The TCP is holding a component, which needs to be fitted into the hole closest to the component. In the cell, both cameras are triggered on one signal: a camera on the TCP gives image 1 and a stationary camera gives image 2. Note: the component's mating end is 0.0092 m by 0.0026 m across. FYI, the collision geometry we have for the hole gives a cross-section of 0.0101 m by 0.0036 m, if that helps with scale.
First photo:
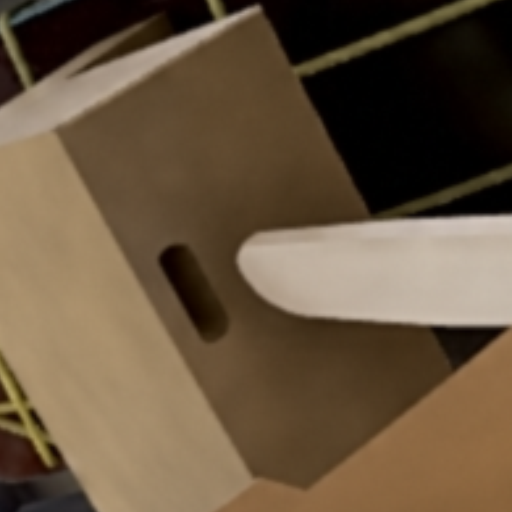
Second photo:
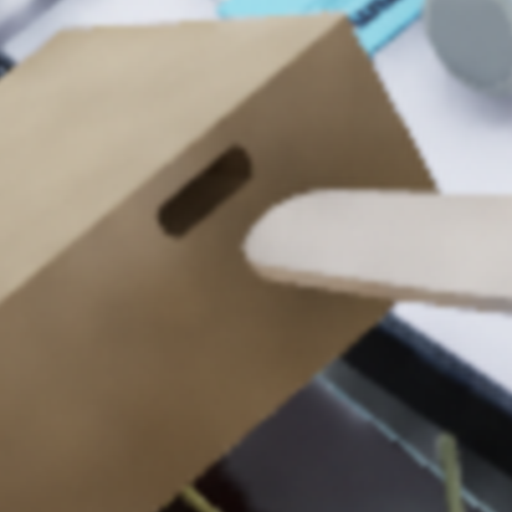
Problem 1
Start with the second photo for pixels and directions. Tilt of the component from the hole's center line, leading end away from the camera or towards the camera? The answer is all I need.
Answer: Away

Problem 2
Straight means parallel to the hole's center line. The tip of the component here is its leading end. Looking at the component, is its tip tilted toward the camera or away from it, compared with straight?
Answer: away

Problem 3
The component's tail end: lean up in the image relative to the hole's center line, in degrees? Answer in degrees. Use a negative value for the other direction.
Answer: 3

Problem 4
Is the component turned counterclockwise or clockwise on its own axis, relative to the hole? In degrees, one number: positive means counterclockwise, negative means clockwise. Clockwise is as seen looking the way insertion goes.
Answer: 9

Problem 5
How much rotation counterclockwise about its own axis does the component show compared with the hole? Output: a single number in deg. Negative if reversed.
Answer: 9

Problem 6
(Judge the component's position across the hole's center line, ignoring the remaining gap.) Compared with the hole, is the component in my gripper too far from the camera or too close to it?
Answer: It's too far from the camera.

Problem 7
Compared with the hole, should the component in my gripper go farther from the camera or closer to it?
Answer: It should go closer to the camera.
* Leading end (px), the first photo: (255, 273)
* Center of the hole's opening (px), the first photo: (195, 292)
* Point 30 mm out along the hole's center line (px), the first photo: (381, 287)
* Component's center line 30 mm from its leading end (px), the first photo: (445, 269)
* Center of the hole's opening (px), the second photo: (205, 192)
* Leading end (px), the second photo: (261, 233)
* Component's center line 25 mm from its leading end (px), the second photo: (469, 249)
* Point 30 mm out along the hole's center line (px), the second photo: (449, 222)
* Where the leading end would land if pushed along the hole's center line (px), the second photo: (223, 227)
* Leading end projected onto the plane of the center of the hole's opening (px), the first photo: (225, 274)
